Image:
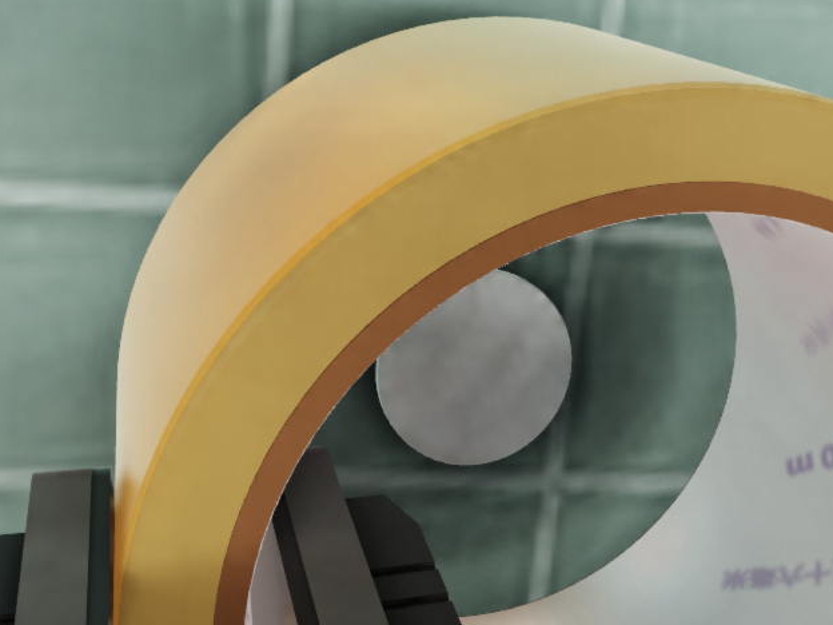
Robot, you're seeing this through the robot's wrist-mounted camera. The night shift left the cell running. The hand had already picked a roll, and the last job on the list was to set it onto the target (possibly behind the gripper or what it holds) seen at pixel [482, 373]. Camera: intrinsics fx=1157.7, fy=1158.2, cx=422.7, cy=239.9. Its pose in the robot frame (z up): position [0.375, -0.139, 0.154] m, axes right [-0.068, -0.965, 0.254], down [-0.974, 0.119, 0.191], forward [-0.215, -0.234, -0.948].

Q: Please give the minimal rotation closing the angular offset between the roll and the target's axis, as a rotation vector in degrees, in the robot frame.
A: [1, 5, 0]
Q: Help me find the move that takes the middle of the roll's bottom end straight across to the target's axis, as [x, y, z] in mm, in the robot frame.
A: [-2.3, -1.9, 0.0]
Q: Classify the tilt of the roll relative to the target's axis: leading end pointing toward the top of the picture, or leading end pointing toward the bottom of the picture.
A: Up
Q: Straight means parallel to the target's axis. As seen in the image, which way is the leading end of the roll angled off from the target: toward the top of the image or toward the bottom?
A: top
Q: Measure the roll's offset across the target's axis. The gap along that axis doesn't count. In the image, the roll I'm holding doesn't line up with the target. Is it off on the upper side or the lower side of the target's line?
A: upper
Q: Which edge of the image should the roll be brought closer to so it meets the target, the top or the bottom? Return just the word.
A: bottom
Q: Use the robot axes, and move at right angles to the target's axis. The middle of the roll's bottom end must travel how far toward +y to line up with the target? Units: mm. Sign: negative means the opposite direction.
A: -1.9
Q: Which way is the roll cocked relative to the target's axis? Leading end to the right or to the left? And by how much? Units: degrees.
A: 1° right
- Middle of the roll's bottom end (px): (483, 374)
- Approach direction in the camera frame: [-0.25, -0.19, 0.95]
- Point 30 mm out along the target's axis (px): (560, 451)
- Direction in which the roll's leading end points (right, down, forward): [-0.24, -0.28, 0.93]
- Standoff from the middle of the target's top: 7.1 mm
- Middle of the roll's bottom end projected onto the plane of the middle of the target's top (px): (468, 359)
